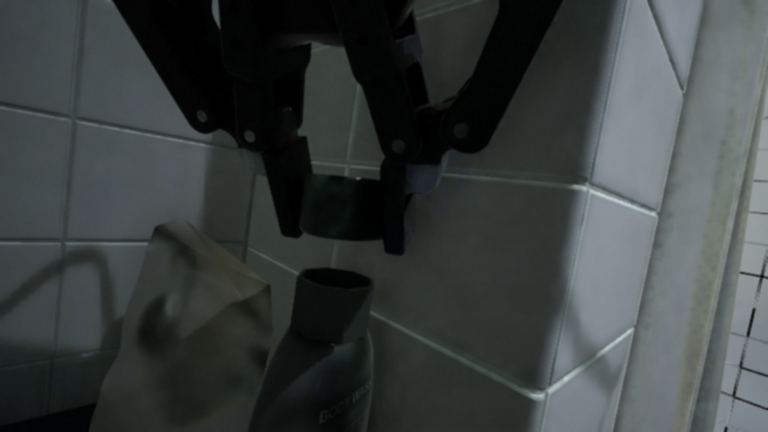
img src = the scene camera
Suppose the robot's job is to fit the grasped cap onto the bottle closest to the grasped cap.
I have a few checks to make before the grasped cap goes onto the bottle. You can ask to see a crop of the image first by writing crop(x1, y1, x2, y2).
crop(250, 150, 420, 320)
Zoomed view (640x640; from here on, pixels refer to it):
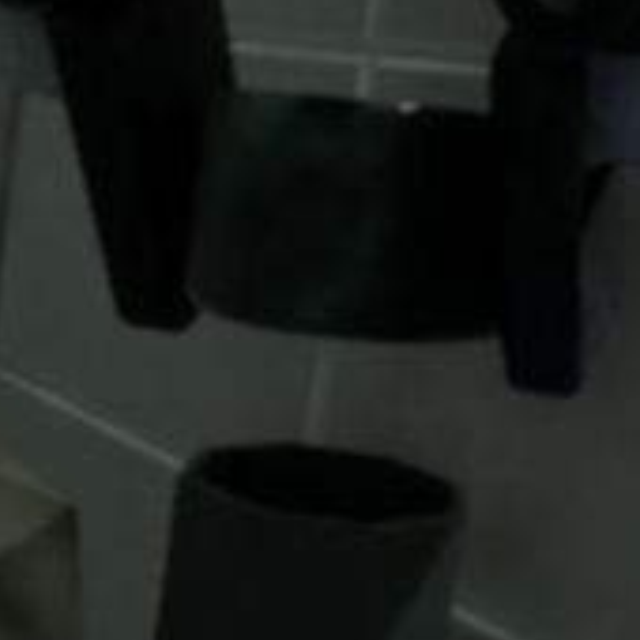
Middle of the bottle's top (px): (327, 479)
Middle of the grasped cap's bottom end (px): (356, 319)
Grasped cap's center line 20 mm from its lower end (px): (373, 134)
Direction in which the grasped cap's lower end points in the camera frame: [-0.10, 0.99, 0.06]
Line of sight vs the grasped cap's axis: 83°
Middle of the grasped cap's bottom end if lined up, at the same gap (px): (350, 324)
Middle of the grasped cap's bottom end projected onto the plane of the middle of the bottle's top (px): (333, 470)
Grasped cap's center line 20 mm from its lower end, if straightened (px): (383, 135)

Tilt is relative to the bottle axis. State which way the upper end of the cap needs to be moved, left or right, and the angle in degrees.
Right, 3 degrees
